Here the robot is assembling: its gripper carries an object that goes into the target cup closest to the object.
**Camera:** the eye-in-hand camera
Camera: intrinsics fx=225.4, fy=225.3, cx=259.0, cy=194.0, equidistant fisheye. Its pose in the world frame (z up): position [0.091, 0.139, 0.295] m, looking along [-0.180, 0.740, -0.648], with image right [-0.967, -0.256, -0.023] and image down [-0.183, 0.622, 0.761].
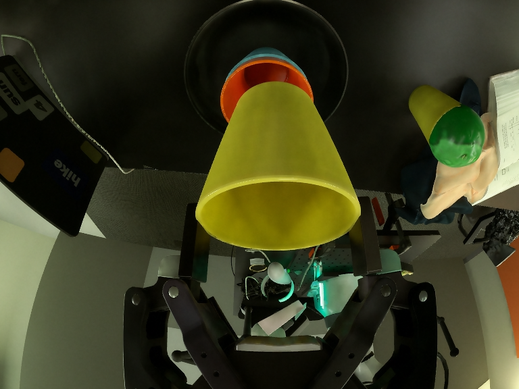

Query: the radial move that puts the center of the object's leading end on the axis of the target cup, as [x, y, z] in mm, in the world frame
[3.2, 9.5, 0.0]

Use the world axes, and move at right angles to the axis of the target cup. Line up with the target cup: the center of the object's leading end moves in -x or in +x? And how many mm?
+x, 3.2 mm

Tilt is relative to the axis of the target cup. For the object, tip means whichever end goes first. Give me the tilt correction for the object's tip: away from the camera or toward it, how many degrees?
Away from the camera, 9°

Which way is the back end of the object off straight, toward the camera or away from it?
Away from the camera, by 9°.

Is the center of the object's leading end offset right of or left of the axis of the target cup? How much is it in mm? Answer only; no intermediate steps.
right, 6.0 mm

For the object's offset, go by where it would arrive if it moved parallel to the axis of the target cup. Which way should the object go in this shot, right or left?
It should go left.

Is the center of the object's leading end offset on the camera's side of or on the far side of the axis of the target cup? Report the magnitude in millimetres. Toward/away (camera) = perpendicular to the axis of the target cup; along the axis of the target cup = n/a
camera's side, 8.1 mm

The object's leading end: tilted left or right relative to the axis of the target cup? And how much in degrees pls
right, 1°

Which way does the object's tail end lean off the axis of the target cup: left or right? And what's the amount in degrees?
left, 1°
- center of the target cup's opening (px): (266, 103)
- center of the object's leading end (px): (275, 113)
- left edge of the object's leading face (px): (236, 115)
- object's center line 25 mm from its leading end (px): (276, 138)
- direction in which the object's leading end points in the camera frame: [0.02, -0.85, 0.52]
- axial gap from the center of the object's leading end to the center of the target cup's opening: 32.4 mm
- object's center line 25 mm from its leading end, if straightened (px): (276, 133)
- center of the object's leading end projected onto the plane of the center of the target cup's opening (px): (273, 95)
